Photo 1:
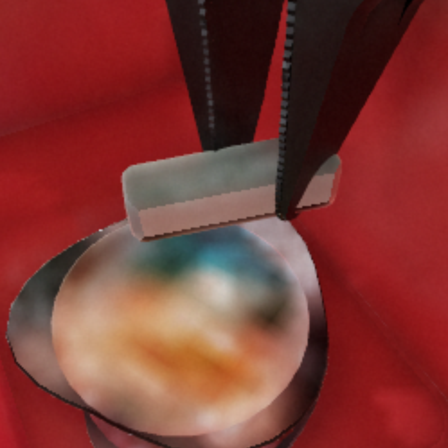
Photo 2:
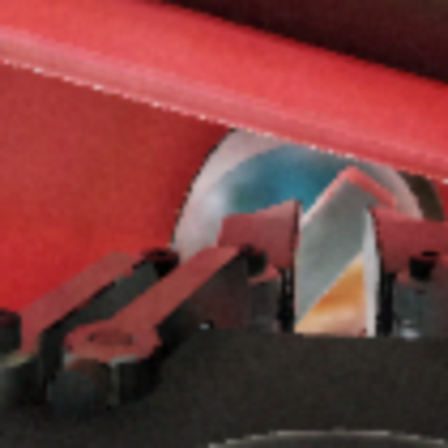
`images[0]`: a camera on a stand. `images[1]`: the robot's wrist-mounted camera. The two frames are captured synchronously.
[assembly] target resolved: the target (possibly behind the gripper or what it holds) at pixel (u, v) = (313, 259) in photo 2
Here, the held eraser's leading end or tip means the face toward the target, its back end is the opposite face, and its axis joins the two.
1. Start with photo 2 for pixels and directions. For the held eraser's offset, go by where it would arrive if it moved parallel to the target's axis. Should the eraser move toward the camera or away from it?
away

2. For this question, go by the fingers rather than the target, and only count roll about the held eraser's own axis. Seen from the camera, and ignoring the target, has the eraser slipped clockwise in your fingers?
Yes

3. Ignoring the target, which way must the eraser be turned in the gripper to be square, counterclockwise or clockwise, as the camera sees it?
It must be turned counterclockwise in the gripper.

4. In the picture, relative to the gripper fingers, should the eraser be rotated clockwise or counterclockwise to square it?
It should be rotated counterclockwise.

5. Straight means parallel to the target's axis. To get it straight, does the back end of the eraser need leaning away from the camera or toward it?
Away from the camera

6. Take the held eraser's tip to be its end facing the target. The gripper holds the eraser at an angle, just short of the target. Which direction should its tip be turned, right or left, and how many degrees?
Left, 10.4 degrees

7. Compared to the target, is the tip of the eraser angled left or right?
Right.

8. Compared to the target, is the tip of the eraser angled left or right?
Right.
